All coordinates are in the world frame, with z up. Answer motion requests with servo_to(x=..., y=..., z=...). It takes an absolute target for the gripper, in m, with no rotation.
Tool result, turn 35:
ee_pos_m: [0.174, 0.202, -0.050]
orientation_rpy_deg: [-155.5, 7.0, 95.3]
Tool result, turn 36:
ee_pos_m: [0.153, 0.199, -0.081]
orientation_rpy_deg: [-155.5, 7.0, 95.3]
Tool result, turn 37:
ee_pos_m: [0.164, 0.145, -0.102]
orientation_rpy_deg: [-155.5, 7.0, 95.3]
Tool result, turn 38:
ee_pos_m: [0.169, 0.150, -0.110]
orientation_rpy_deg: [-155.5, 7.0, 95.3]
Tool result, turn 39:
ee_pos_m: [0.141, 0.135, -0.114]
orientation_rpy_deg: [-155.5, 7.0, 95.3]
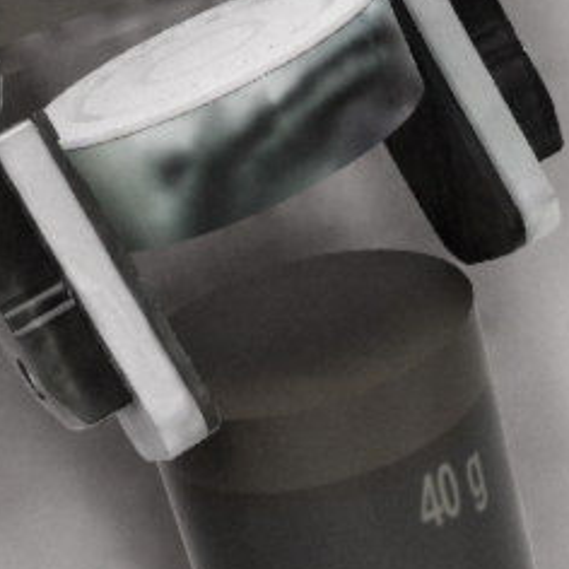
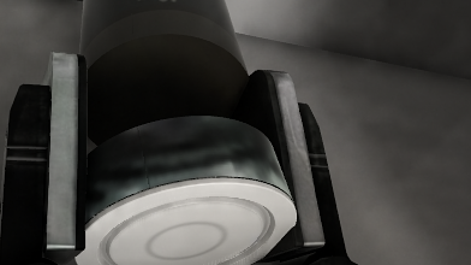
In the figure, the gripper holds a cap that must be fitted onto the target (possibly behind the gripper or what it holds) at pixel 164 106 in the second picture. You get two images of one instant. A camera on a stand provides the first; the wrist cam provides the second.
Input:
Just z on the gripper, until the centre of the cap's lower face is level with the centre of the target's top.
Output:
servo_to(x=0.141, y=0.135, z=-0.135)
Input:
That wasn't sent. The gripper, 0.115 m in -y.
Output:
servo_to(x=0.141, y=0.020, z=-0.114)
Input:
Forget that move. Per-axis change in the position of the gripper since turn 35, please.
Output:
[-0.033, -0.067, -0.064]
